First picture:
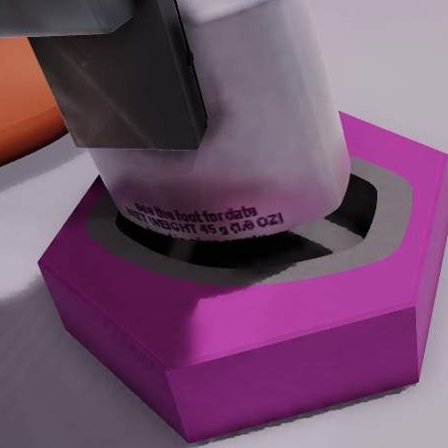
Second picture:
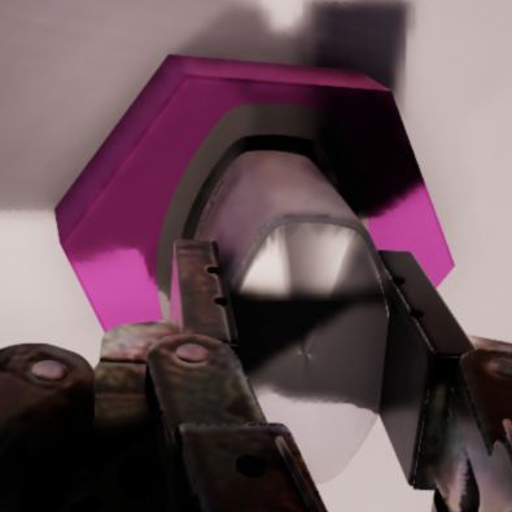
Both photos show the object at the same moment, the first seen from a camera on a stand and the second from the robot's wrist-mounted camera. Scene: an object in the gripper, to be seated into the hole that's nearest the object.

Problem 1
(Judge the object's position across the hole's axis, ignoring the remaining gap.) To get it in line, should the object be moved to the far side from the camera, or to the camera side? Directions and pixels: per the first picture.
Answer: To the far side from the camera, 1.2 mm.
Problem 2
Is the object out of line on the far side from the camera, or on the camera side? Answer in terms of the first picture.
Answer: On the camera side, 1.2 mm.
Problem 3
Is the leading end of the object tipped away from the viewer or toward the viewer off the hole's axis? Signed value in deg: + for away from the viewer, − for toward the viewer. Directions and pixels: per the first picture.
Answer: +5
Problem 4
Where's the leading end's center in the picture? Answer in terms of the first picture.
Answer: (230, 184)
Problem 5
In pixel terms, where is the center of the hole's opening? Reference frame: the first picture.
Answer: (242, 205)
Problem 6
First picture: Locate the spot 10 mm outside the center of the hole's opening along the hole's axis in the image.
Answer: (234, 165)
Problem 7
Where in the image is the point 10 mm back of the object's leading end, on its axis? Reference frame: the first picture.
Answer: (215, 146)
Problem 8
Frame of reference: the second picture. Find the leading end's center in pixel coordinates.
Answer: (264, 263)
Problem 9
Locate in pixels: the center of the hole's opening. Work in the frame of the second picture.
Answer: (263, 255)
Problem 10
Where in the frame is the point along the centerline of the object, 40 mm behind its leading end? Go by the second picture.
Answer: (298, 341)
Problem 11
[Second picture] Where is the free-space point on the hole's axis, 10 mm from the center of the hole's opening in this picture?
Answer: (276, 275)
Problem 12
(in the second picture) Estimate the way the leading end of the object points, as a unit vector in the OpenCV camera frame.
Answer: [0.02, -0.18, 0.98]
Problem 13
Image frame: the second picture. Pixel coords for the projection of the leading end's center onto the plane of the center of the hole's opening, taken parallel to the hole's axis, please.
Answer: (255, 250)
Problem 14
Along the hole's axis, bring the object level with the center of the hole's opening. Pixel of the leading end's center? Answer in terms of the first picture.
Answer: (235, 211)
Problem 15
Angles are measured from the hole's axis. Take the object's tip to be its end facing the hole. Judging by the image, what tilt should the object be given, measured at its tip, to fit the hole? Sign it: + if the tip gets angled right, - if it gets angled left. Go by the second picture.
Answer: -7°
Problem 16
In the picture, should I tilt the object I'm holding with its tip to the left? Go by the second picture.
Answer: Yes
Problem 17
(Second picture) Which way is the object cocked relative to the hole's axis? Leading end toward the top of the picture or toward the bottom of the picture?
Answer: Down
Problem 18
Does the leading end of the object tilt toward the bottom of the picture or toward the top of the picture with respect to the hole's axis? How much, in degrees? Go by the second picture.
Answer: Down, 5 degrees
